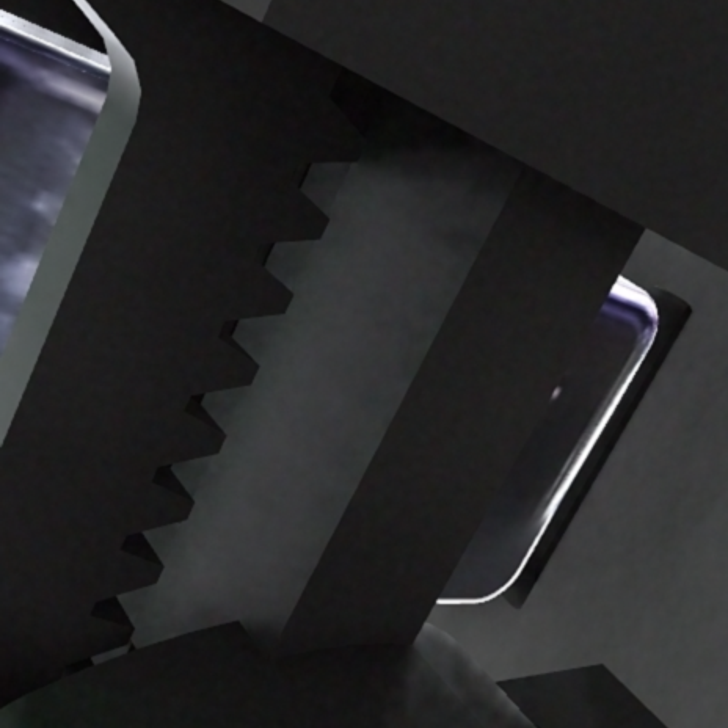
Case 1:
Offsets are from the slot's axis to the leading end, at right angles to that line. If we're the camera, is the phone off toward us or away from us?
away from us

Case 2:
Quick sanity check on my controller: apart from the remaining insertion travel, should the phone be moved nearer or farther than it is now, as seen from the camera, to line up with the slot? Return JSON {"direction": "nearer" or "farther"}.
{"direction": "nearer"}
